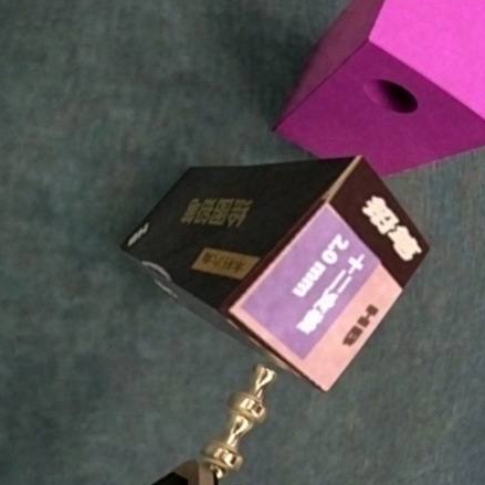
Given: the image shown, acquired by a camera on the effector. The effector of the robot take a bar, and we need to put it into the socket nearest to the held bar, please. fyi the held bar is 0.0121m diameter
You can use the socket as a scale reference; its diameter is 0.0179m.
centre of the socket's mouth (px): (390, 96)
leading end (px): (266, 367)
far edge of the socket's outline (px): (385, 108)
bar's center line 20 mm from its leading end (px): (236, 426)
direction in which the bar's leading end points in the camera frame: [0.46, -0.78, 0.43]
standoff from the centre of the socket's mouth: 90.6 mm
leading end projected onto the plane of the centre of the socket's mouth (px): (386, 105)

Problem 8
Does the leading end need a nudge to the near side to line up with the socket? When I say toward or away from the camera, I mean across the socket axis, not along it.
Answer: yes

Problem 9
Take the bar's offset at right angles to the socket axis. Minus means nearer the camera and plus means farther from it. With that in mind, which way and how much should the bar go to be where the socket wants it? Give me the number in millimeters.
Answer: -6.7 mm

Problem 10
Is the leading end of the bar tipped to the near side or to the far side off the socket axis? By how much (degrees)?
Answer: 22 degrees to the far side

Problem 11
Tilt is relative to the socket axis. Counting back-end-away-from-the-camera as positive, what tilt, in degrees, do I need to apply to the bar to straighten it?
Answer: 22 degrees
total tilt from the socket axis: 22 degrees
